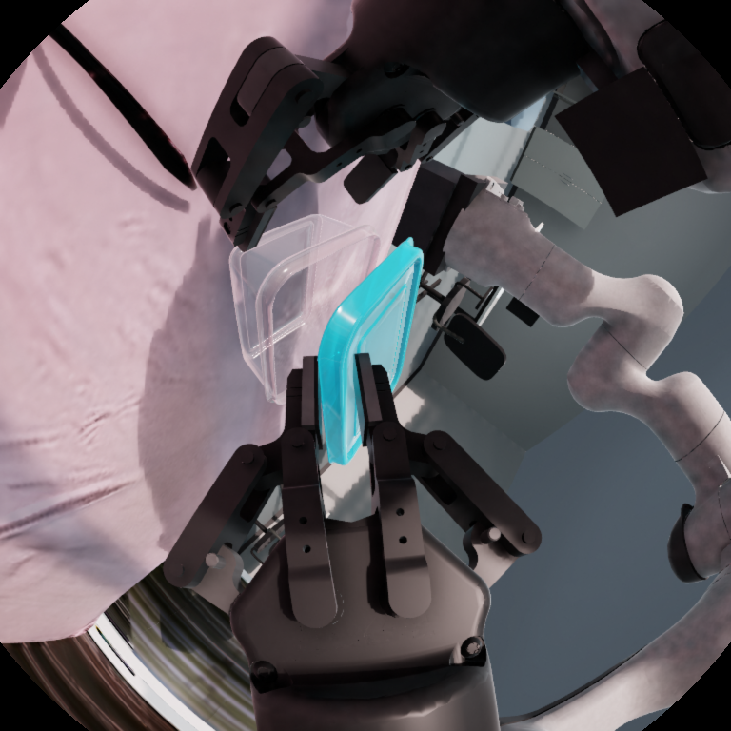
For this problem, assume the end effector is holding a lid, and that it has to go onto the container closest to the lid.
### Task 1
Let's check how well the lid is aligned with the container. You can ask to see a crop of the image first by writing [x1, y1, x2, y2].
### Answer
[180, 140, 580, 540]
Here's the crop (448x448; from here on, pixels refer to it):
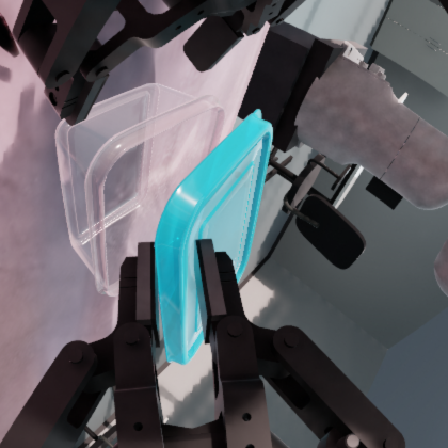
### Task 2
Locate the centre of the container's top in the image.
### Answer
(162, 209)
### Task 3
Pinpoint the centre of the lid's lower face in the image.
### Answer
(211, 248)
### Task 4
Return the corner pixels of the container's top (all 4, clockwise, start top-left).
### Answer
(99, 162), (232, 97), (194, 233), (108, 305)
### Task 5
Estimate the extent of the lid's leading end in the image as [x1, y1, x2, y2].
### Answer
[150, 101, 262, 371]
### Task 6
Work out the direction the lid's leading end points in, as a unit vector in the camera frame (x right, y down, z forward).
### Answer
[-0.88, -0.38, 0.27]
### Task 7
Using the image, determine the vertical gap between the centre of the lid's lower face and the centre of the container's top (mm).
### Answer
43 mm
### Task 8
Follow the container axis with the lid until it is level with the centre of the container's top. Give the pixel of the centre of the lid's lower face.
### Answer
(158, 208)
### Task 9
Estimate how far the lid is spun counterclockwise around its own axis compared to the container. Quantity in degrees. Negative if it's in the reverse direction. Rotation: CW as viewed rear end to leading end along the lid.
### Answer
1
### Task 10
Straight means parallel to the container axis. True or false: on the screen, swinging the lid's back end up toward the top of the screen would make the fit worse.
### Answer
True
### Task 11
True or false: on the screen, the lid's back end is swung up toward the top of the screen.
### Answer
True
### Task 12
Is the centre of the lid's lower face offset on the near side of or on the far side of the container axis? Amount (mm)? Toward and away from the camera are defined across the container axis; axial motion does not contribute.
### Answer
Near side, 6 mm
